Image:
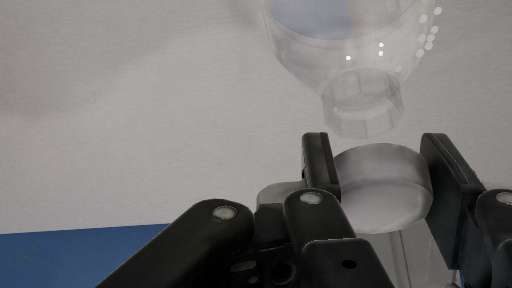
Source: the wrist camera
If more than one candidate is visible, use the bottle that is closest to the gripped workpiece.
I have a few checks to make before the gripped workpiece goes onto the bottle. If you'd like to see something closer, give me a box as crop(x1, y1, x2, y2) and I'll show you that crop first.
crop(270, 30, 500, 260)
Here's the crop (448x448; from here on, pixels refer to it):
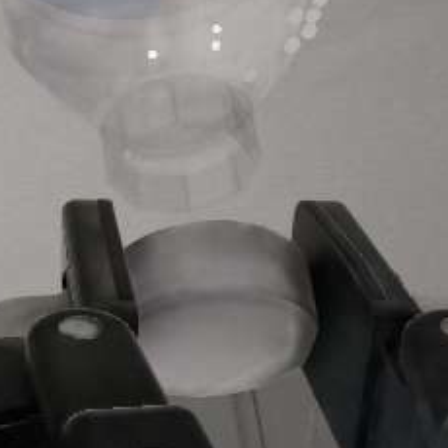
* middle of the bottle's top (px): (183, 170)
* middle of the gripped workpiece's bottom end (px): (202, 277)
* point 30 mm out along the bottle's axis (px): (209, 334)
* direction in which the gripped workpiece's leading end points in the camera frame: [0.01, -0.80, 0.60]
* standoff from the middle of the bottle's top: 21.9 mm
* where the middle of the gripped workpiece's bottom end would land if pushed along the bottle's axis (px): (183, 159)

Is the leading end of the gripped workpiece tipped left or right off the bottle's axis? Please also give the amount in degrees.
right, 1 degree

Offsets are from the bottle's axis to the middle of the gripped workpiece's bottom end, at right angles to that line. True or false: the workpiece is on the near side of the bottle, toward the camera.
True
